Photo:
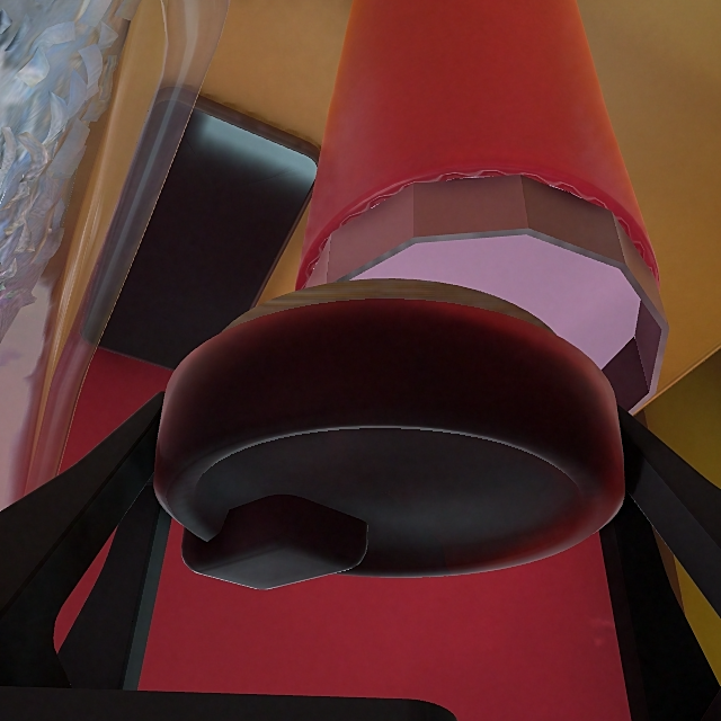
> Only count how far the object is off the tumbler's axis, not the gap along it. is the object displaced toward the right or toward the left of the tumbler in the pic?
toward the left
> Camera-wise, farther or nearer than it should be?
Nearer
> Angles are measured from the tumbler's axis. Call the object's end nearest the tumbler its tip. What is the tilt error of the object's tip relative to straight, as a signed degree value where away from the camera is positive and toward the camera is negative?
-11°
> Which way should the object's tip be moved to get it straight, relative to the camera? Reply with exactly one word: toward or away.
away
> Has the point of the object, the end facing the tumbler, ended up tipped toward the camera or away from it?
Toward the camera
